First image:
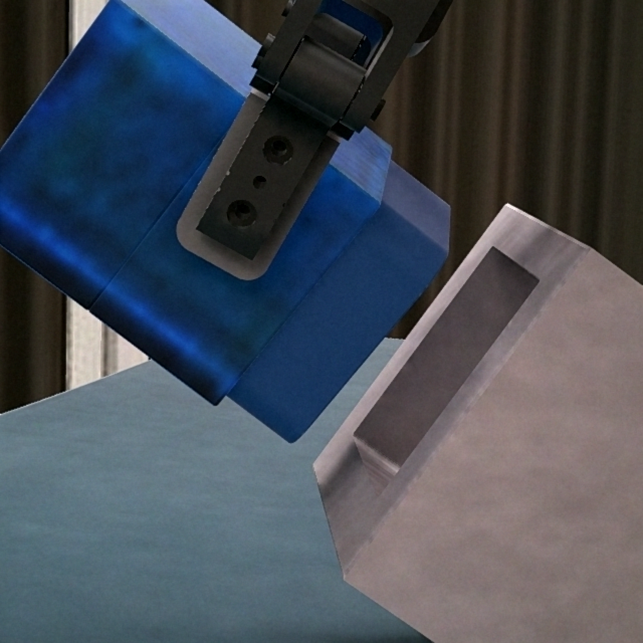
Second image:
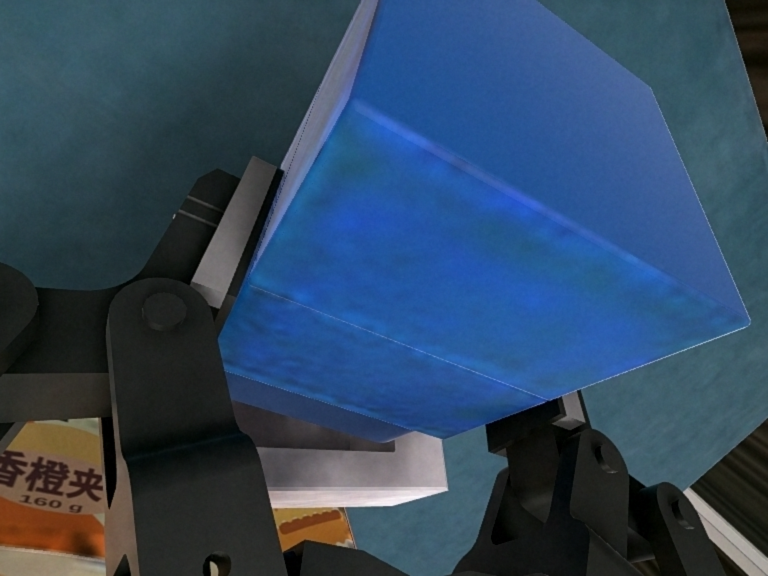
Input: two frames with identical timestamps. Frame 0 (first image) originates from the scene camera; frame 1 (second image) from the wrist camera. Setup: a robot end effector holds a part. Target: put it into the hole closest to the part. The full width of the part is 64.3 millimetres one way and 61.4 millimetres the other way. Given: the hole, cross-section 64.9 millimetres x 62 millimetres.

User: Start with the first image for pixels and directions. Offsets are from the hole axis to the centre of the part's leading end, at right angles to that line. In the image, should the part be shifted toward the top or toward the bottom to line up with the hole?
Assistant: Toward the top
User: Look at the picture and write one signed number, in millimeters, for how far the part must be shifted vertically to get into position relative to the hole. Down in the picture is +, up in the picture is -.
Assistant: -1.0 mm
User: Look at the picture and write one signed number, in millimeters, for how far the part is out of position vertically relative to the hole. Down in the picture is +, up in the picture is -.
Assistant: +1.0 mm
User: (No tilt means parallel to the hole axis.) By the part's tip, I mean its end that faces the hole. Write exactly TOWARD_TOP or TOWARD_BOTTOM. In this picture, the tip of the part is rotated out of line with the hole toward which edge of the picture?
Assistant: TOWARD_BOTTOM
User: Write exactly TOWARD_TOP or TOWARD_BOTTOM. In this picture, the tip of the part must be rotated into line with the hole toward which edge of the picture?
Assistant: TOWARD_TOP
